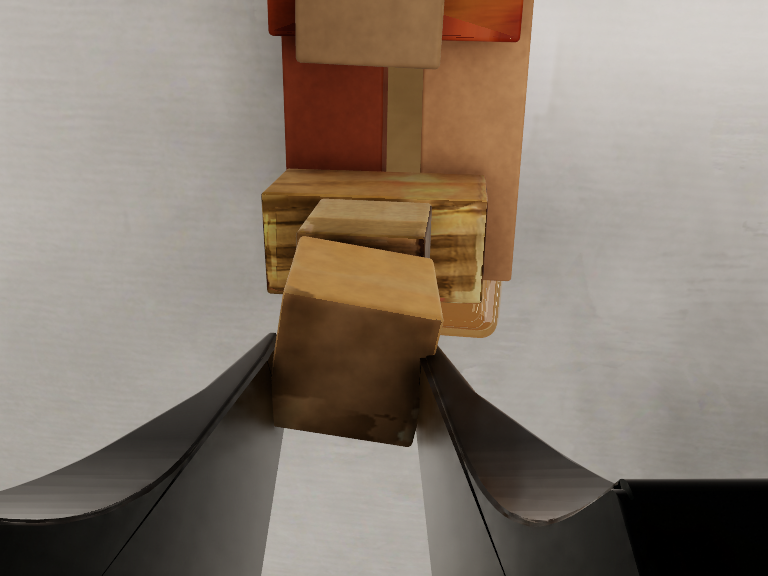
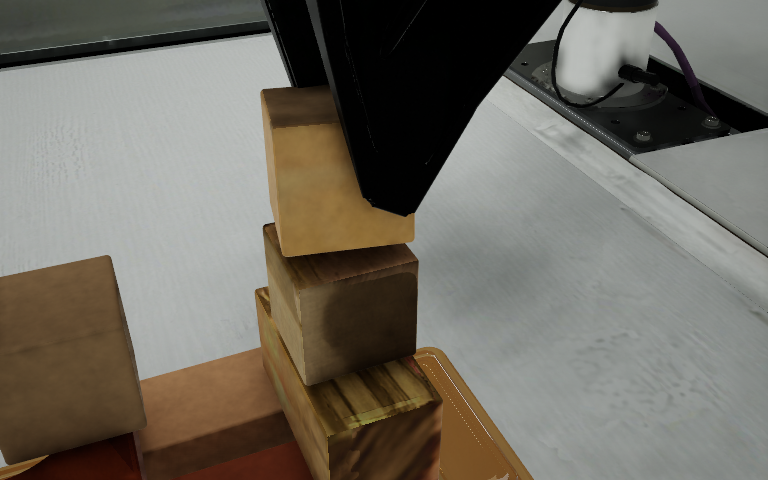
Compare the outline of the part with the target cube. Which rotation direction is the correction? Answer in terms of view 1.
Counterclockwise
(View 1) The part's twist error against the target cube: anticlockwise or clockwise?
The twist error is clockwise.
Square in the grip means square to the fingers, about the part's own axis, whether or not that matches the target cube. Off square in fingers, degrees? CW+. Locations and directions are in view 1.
+11°
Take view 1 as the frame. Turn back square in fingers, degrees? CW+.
-11°
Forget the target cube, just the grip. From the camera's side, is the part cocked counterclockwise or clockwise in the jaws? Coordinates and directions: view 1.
clockwise
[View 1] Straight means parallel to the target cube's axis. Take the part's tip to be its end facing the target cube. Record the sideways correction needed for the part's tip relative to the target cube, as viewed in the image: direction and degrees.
Right, 7°
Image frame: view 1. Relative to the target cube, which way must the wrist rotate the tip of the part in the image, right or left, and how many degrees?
Right, 7 degrees
